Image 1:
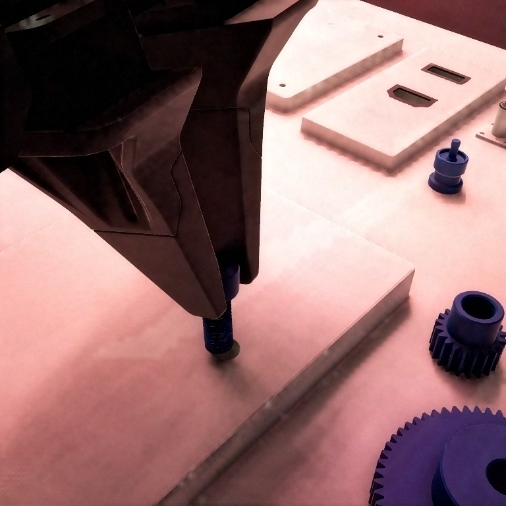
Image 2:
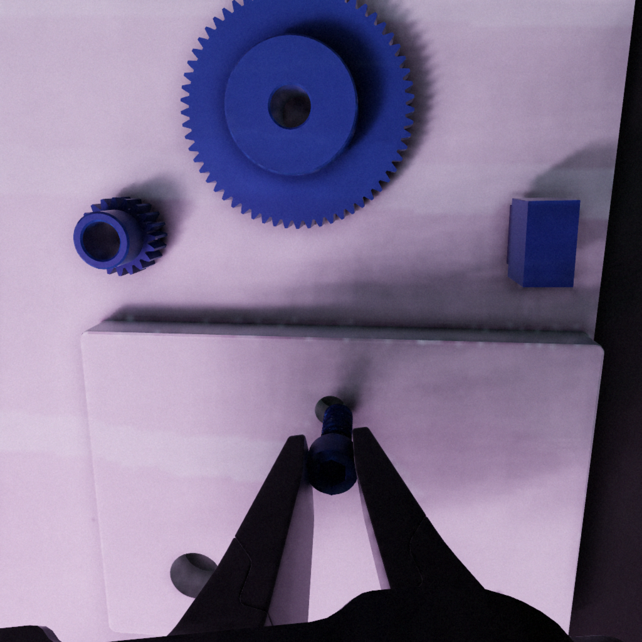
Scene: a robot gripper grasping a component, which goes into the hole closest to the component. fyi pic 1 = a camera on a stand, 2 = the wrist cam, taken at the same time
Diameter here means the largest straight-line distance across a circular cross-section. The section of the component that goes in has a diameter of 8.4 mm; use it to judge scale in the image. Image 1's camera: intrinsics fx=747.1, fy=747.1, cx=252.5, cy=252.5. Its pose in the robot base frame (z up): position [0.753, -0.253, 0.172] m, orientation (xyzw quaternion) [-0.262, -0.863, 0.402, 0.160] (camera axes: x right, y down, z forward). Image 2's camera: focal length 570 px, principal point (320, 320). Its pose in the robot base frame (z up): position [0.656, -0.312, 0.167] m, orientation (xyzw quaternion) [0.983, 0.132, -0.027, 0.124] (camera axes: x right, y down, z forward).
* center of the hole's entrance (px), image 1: (224, 348)
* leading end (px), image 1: (219, 345)
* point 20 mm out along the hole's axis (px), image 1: (227, 298)
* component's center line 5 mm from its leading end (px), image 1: (218, 332)
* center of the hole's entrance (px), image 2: (330, 410)
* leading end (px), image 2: (338, 415)
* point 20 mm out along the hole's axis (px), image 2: (325, 440)
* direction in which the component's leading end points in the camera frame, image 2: [0.08, -0.32, 0.94]
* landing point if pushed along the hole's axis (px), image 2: (338, 411)
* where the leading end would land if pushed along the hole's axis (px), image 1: (218, 352)

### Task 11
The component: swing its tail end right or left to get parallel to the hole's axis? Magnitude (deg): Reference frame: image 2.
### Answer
left, 0.8°

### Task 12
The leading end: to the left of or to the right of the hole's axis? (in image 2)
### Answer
right

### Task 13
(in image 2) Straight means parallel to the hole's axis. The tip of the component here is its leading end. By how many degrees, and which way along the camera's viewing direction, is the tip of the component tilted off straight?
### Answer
4.9° toward the camera

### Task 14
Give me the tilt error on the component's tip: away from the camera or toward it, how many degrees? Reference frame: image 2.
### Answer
Toward the camera, 4.9°

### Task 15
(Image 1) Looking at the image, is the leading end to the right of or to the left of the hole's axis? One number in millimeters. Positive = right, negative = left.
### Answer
-1.7

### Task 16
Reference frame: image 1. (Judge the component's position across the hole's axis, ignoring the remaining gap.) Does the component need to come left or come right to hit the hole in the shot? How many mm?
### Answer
Right, 1.7 mm

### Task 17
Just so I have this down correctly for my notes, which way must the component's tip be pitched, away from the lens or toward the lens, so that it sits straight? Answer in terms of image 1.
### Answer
Away

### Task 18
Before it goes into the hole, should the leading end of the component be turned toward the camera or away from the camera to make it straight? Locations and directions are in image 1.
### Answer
away
